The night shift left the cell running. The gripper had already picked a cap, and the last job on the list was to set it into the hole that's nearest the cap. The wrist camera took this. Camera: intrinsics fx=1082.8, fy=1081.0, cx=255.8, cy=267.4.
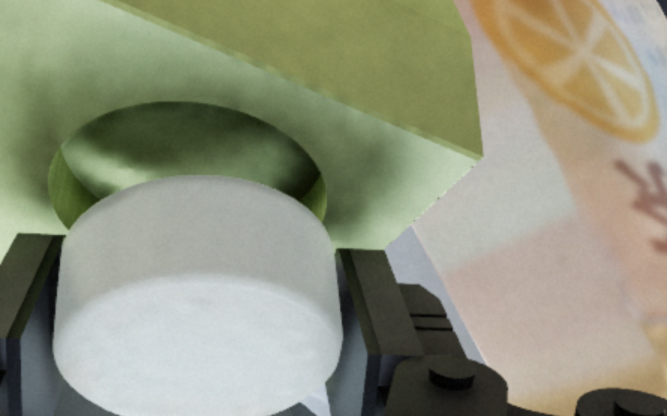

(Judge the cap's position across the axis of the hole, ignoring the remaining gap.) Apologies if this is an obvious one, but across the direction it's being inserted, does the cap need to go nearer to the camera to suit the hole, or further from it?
nearer
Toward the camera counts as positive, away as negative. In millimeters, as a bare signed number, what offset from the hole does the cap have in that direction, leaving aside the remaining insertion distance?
-3.5
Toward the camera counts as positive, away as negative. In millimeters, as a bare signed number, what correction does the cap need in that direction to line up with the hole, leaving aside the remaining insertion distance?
3.5
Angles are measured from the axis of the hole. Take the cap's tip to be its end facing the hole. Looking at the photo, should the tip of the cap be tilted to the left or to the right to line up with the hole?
To the right.
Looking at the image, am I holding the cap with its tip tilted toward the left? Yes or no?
Yes
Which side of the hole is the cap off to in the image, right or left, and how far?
Right, 2.3 mm
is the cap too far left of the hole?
no
